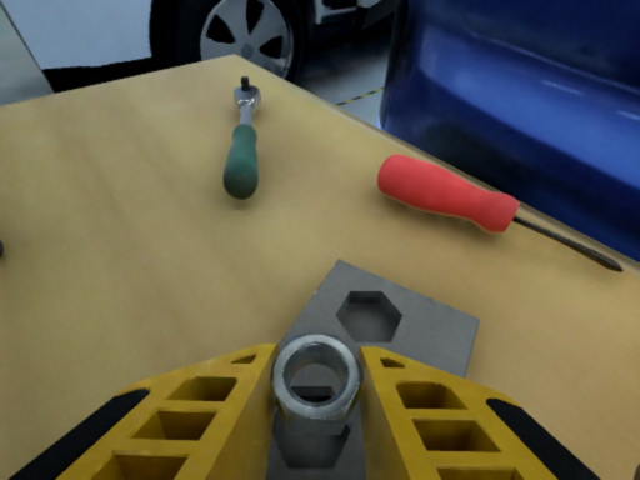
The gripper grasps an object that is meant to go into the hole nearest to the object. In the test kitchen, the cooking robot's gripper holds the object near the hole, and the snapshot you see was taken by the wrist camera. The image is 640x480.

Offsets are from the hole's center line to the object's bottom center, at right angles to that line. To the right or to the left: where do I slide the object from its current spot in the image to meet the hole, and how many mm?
To the left, 1.8 mm

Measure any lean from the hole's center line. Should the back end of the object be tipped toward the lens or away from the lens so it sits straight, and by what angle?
Toward the lens, 3.6°

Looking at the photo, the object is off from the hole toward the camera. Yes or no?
No

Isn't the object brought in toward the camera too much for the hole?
No

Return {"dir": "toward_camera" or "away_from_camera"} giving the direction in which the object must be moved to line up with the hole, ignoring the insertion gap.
{"dir": "toward_camera"}
